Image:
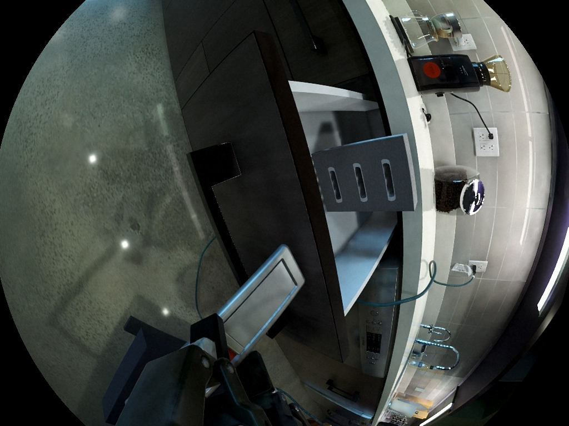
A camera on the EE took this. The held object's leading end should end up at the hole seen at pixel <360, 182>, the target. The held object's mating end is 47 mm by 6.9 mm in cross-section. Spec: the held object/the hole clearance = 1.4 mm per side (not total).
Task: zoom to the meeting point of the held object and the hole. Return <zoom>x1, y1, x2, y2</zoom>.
<zoom>210, 130, 450, 370</zoom>
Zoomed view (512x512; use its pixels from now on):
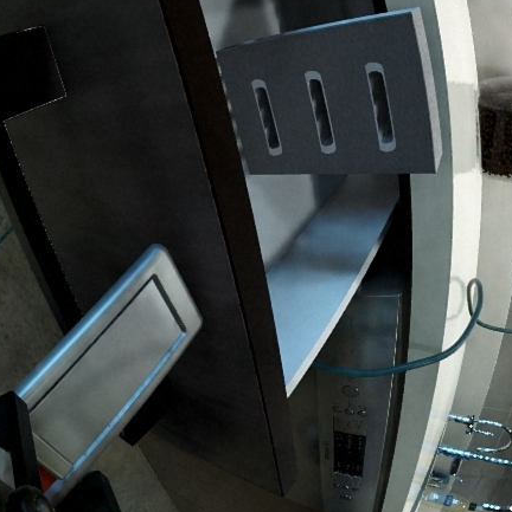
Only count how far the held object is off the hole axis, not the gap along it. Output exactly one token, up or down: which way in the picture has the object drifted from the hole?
down
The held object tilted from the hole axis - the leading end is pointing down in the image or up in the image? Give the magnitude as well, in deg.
7 degrees up
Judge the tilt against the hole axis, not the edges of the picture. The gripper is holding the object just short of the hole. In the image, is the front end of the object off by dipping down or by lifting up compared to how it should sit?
up
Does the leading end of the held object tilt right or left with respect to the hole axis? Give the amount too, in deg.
5 degrees left
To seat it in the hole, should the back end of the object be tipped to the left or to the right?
left
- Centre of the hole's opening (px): x=321, y=113
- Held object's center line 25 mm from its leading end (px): x=145, y=327
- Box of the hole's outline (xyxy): [308, 79, 333, 146]
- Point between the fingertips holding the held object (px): x=37, y=446
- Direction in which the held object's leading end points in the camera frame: [0.58, -0.55, 0.61]
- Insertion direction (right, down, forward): [0.65, -0.42, 0.63]
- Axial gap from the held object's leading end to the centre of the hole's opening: 177.7 mm
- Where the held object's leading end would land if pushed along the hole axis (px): x=338, y=132
